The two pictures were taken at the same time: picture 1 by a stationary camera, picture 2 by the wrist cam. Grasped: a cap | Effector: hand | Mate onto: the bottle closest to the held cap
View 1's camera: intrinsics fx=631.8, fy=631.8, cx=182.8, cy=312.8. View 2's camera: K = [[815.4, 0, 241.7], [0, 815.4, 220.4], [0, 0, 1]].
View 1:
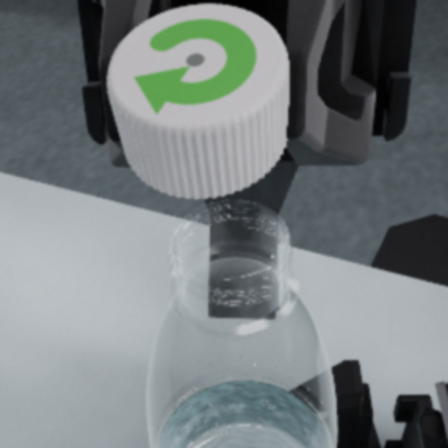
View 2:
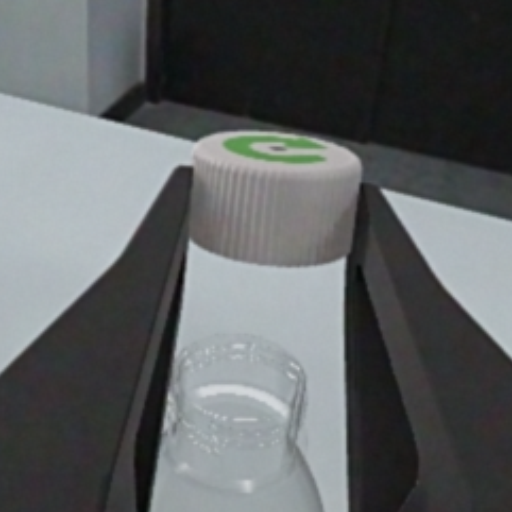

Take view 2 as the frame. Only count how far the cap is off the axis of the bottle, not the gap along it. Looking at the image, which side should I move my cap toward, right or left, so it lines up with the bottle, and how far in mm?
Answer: Left, 2.6 mm
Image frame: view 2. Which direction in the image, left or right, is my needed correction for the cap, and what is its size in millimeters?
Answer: Left, 2.6 mm
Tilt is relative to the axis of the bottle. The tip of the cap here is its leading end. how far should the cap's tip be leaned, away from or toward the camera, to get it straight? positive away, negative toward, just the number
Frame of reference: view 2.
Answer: +12°
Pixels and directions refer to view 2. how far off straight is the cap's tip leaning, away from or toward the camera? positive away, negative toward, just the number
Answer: -12°
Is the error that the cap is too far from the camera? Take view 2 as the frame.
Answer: Yes
